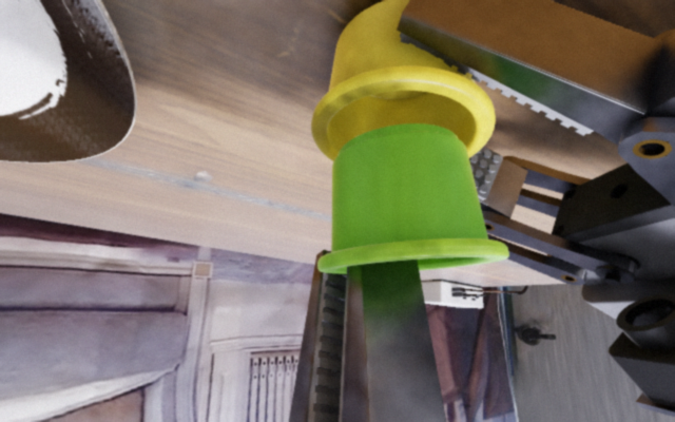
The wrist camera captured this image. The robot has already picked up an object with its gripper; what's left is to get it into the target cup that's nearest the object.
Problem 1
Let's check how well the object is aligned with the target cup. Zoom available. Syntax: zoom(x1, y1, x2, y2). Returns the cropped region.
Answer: zoom(230, 0, 550, 320)
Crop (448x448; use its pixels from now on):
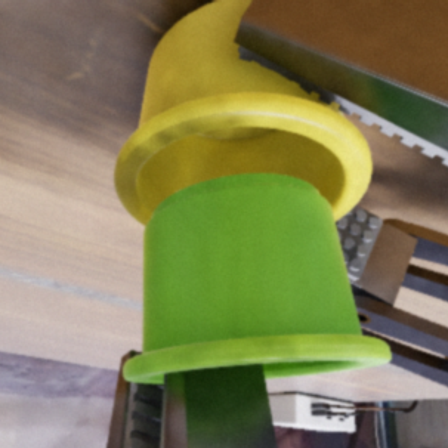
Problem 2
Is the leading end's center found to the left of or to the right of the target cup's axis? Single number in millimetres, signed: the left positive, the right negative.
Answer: +0.5
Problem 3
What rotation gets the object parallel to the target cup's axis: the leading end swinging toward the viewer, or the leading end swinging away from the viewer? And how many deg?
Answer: away, 5°
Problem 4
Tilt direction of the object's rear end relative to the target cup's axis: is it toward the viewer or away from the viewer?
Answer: away
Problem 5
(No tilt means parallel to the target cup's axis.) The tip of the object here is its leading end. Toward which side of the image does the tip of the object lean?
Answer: Left
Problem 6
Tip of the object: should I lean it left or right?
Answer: Right.
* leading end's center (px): (232, 215)
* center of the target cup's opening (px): (235, 198)
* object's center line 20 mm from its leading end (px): (242, 304)
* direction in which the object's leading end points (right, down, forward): [-0.05, -0.97, 0.25]
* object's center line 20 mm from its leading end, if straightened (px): (231, 302)
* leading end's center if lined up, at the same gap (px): (235, 216)
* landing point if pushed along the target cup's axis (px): (233, 196)
